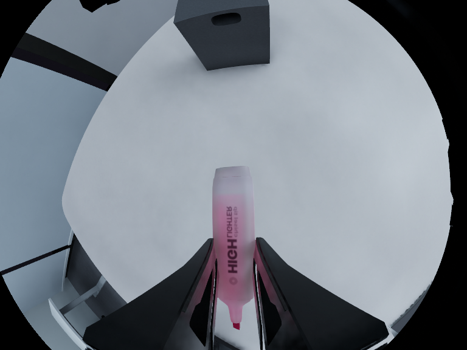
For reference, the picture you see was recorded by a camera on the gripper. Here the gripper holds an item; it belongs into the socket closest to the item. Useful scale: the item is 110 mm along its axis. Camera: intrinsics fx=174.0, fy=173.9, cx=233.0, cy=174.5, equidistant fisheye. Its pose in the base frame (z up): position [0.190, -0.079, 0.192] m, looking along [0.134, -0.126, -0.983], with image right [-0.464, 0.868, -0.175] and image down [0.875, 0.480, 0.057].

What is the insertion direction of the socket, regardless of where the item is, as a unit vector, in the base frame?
[-0.86, -0.51, 0.00]
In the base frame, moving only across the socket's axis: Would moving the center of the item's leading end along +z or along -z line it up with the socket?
-z
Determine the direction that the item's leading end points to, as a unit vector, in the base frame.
[-0.83, -0.51, -0.22]
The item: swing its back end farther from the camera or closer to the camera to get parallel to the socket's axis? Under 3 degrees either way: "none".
farther
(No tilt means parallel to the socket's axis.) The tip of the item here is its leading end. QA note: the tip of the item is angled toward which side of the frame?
Right
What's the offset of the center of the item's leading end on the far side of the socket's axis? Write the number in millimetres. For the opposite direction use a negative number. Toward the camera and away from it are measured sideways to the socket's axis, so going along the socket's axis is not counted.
-13.0
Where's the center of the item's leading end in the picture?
(232, 168)
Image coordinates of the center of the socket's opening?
(226, 19)
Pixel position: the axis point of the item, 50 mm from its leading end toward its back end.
(234, 251)
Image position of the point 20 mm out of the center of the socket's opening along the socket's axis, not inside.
(226, 33)
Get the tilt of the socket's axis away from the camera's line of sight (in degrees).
41.5 degrees
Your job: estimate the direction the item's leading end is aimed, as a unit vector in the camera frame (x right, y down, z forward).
[-0.02, -0.98, 0.17]
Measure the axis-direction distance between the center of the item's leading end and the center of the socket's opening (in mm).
133.0 mm
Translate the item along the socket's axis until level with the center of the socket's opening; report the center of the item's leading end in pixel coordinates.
(225, 9)
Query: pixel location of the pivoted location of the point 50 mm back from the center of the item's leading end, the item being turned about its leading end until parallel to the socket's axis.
(236, 245)
